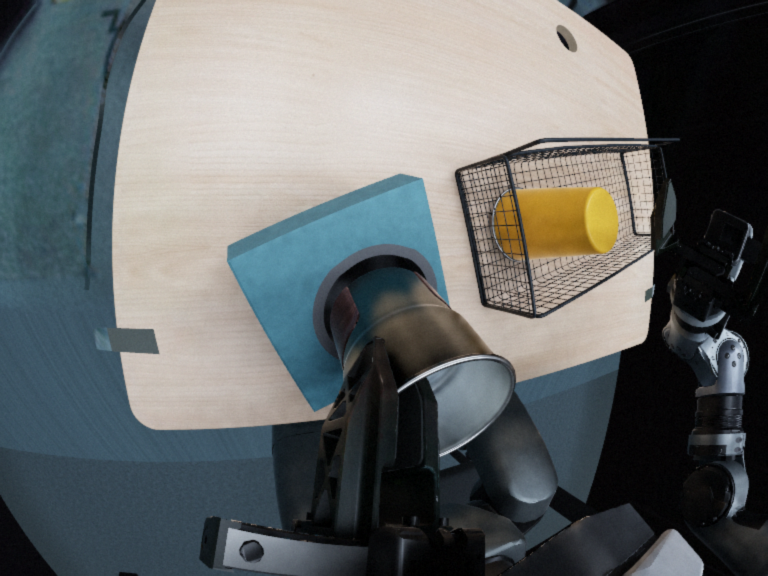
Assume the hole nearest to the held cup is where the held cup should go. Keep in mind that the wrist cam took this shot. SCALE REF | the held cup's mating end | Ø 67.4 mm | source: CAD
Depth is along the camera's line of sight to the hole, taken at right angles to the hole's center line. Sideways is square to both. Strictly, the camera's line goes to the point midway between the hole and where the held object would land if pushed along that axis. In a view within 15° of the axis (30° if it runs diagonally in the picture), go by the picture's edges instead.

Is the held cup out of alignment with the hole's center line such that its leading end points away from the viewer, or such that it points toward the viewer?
toward
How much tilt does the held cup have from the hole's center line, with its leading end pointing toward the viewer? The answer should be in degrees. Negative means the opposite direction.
3.7
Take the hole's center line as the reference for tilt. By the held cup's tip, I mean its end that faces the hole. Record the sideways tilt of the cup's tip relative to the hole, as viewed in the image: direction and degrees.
Right, 8.8°
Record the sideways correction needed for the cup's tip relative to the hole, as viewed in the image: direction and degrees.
Left, 8.8°
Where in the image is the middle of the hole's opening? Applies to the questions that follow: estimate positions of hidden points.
(379, 308)
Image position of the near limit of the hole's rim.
(344, 270)
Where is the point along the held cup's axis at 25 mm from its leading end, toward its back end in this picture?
(396, 337)
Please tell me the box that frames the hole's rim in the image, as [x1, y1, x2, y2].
[323, 255, 428, 356]
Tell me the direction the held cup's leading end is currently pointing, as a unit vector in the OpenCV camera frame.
[-0.33, -0.52, 0.79]
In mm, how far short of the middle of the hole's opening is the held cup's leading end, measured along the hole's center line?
5.4 mm
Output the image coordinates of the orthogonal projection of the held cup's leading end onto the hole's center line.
(382, 312)
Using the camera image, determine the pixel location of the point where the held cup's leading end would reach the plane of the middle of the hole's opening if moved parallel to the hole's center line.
(378, 308)
